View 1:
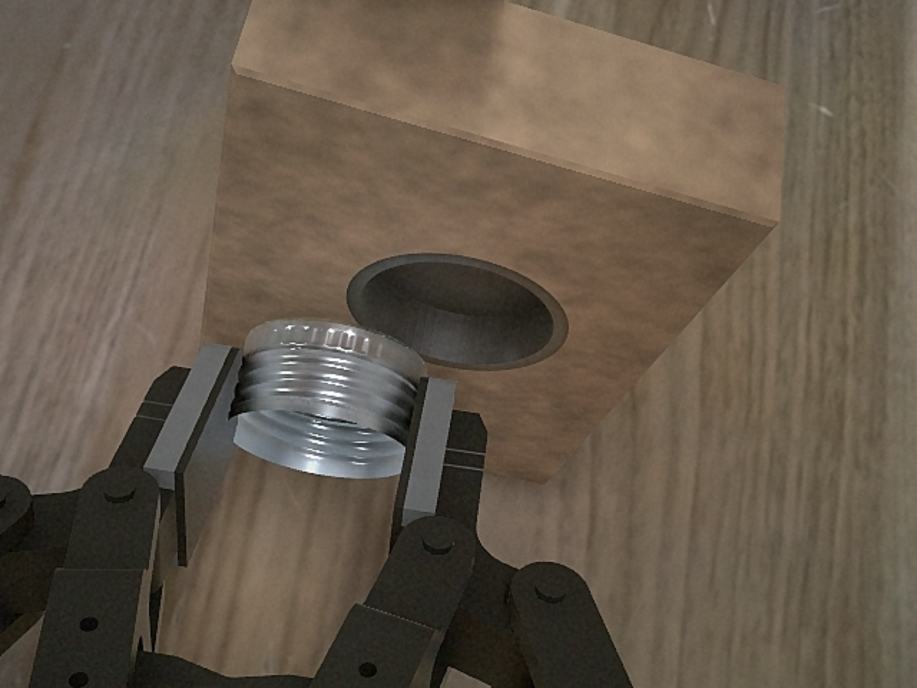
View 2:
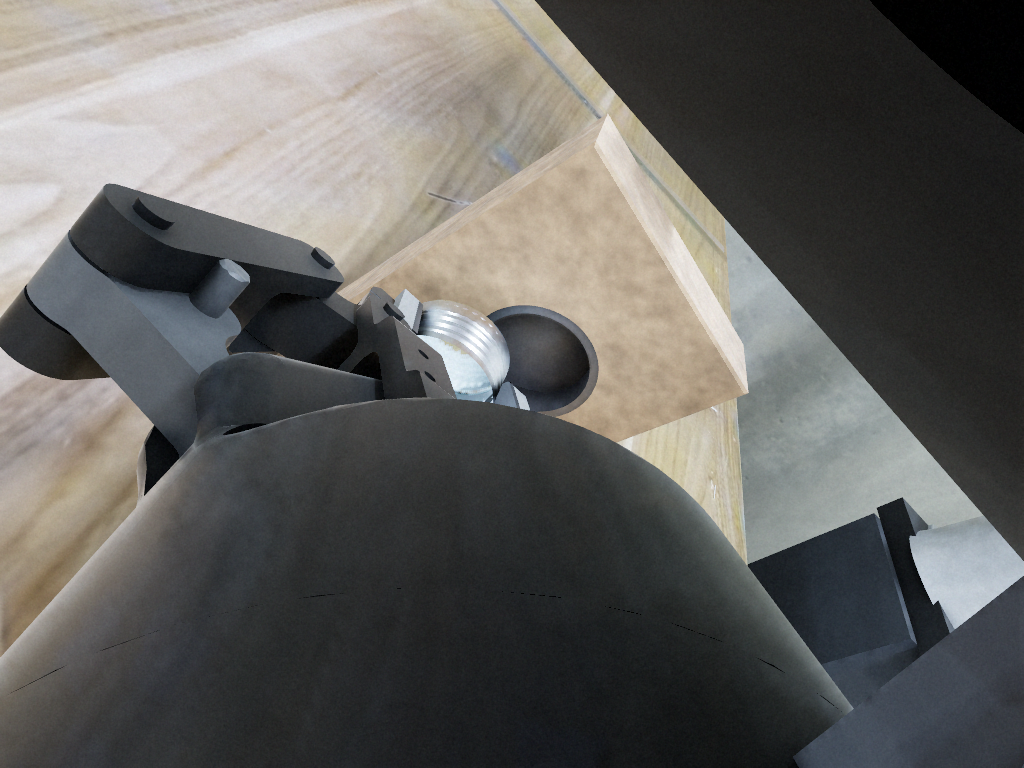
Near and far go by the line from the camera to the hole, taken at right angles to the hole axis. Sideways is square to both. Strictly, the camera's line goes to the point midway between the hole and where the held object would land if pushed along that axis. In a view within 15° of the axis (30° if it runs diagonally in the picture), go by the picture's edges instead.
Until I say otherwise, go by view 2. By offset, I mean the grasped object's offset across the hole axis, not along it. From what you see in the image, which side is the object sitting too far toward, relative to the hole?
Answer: The left
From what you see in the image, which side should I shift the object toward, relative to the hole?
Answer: The right
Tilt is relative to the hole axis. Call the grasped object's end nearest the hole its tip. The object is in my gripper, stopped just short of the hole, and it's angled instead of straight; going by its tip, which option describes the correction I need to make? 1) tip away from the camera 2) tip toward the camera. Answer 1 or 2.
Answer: 1
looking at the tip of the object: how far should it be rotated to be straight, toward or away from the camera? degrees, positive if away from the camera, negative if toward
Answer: +5°
